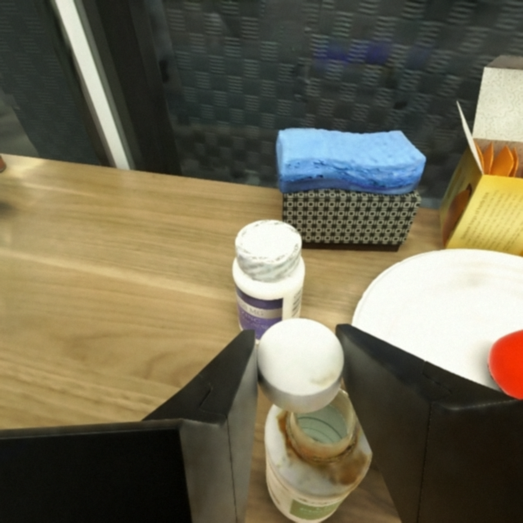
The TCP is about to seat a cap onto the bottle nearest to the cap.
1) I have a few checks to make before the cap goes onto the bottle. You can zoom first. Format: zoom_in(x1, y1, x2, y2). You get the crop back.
zoom_in(210, 300, 390, 480)
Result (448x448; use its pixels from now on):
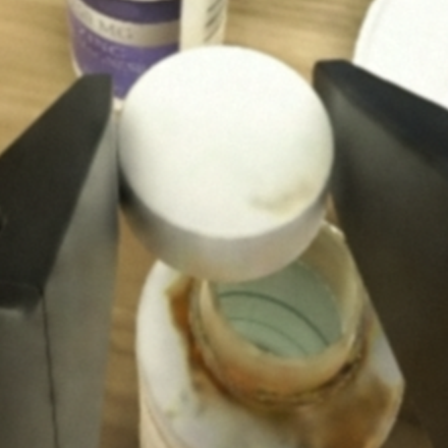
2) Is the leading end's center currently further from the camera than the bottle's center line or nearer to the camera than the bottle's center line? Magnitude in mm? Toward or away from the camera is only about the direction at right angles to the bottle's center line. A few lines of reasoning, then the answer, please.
Leading end at (220, 177), bottle at (284, 280)
Gap along the axis ≈ 18.1 mm
Pushed straight on, it lands at (213, 235)
Its miss has a component of 22.9 px further from the camera
Scale that way ≈ 6.95 px/mm
Offset = 22.9 / 6.95 = 3.3 mm
Answer: 3.3 mm further
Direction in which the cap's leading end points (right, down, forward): [0.05, 0.75, 0.67]
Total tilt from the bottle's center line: 4°
